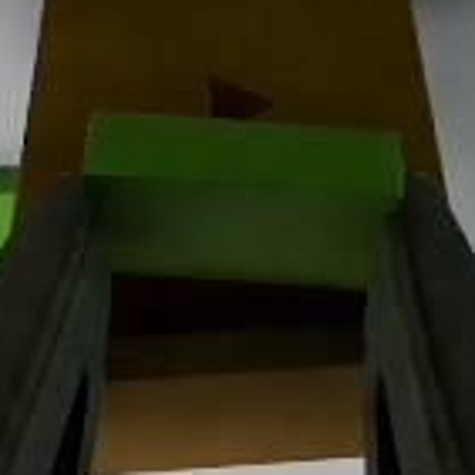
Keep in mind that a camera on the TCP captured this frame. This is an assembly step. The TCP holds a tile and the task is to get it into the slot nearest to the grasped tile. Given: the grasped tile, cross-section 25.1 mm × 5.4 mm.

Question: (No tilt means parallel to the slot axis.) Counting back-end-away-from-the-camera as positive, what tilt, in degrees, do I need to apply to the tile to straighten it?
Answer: 13 degrees
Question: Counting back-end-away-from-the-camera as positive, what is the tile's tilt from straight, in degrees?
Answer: -13 degrees
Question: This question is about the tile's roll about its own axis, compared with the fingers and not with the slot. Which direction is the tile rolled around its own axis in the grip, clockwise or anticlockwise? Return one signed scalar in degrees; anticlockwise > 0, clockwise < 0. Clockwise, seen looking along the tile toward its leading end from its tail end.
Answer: -2
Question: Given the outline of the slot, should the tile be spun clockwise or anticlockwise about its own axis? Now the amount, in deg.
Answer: anticlockwise, 6°
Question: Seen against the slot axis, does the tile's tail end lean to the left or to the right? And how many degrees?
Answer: right, 2°
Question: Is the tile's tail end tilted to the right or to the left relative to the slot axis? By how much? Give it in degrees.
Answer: right, 2°
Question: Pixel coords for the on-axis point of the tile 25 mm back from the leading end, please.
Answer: (244, 151)
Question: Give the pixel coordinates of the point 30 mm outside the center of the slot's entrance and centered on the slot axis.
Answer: (221, 87)
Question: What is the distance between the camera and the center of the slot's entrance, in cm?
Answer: 12.1 cm
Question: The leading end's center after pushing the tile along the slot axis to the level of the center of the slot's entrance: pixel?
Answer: (241, 277)
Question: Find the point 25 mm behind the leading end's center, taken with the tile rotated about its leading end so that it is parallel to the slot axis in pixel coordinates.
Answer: (229, 91)
